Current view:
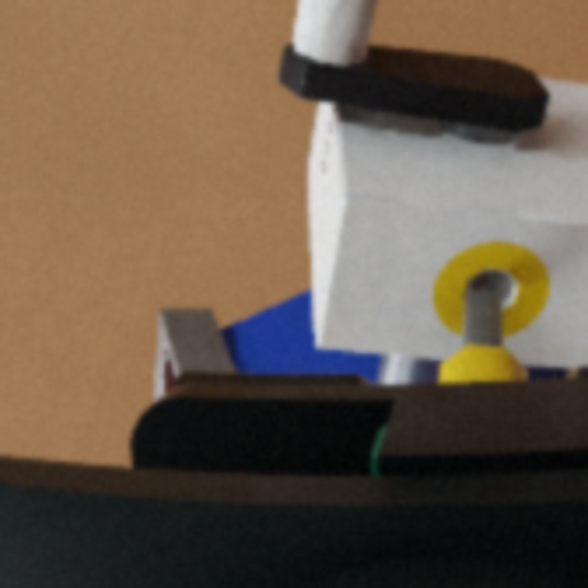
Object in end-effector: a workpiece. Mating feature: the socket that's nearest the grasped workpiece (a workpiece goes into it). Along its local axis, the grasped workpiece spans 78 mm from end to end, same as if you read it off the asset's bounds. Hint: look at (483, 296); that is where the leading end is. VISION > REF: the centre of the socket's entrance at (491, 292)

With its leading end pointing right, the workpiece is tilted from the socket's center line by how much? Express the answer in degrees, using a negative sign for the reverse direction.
+8
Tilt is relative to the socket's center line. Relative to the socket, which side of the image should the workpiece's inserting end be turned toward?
Left
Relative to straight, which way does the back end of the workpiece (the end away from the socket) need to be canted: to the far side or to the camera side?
Far side
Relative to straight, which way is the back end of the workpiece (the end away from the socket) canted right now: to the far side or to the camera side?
Camera side
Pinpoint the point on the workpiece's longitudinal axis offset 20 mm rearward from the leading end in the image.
(483, 340)
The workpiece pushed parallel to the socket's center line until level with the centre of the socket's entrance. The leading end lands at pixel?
(482, 293)
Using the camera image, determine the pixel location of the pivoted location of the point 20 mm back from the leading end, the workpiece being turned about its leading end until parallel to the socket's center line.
(500, 349)
